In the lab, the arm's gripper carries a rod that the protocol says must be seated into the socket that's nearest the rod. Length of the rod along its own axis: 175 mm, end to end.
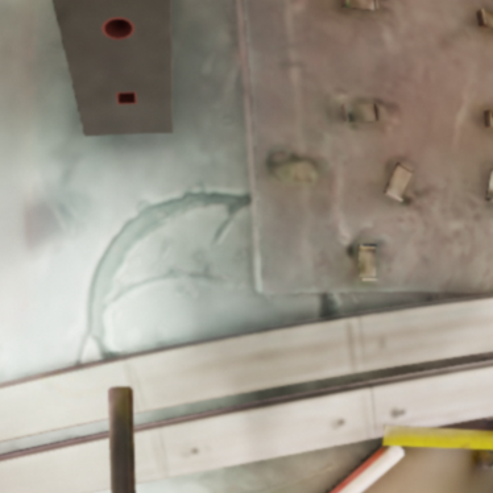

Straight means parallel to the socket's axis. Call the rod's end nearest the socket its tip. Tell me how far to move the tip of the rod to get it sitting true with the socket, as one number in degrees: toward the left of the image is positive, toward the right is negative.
-2°

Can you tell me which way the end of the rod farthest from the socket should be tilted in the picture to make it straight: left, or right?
Left
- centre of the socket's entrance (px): x=118, y=28
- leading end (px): x=120, y=386
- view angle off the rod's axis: 88 degrees
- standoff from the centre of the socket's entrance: 112.2 mm
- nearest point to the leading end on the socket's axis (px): x=107, y=379

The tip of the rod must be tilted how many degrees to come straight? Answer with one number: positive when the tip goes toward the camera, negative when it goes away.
-11°

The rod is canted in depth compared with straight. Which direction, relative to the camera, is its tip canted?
Toward the camera
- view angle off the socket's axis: 43 degrees

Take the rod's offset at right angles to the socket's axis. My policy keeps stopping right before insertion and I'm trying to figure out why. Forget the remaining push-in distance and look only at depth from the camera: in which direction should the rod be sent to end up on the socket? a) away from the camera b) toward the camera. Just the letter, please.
b

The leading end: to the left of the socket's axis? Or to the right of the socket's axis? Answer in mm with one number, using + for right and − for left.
3.0
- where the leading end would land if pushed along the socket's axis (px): x=127, y=45
